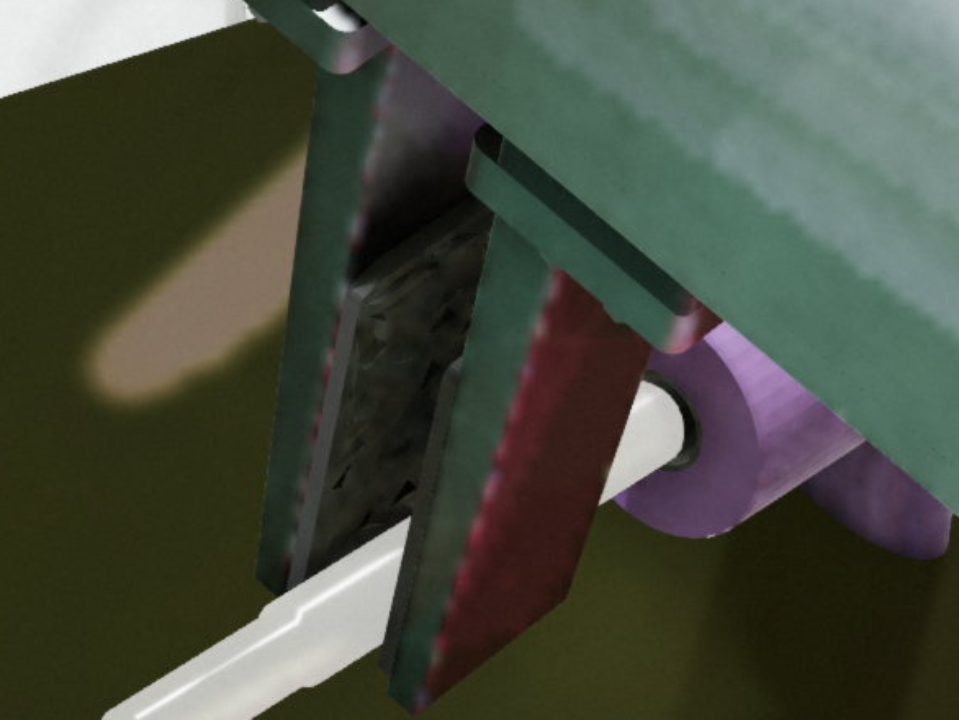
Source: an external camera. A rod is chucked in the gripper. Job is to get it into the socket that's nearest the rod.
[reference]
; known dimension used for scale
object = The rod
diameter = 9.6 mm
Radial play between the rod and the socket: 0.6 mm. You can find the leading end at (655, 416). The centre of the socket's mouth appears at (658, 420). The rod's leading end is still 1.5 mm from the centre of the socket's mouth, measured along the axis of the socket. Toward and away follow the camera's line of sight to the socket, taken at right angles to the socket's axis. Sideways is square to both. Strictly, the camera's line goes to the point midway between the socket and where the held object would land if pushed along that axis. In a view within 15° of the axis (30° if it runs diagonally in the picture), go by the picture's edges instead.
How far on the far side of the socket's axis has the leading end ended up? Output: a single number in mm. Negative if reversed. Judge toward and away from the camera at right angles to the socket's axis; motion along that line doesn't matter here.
-2

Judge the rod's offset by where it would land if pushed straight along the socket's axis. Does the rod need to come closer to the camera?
No.

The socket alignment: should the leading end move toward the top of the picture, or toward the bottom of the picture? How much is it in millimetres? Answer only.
0 mm
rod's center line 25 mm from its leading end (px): (506, 510)
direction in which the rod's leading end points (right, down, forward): [0.62, -0.41, 0.67]
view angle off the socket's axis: 48°
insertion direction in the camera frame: [0.62, -0.41, 0.67]
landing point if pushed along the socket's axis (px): (664, 411)
